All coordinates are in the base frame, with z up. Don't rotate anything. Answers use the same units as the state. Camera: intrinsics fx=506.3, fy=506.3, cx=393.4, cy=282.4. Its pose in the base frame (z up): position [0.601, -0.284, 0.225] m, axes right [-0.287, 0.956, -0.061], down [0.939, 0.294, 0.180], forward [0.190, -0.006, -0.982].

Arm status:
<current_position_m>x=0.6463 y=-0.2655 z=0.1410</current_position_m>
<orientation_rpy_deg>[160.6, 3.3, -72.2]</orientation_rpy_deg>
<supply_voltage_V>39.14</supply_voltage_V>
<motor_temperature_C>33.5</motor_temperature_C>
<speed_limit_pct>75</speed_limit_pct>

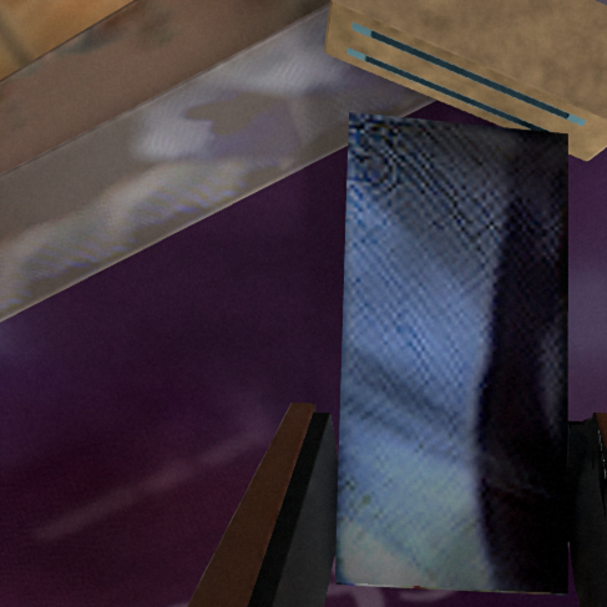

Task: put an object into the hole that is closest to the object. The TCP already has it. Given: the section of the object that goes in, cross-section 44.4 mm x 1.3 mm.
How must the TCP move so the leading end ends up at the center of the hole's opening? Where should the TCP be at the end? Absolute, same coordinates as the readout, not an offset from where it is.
x=0.6363 y=-0.2656 z=0.1353
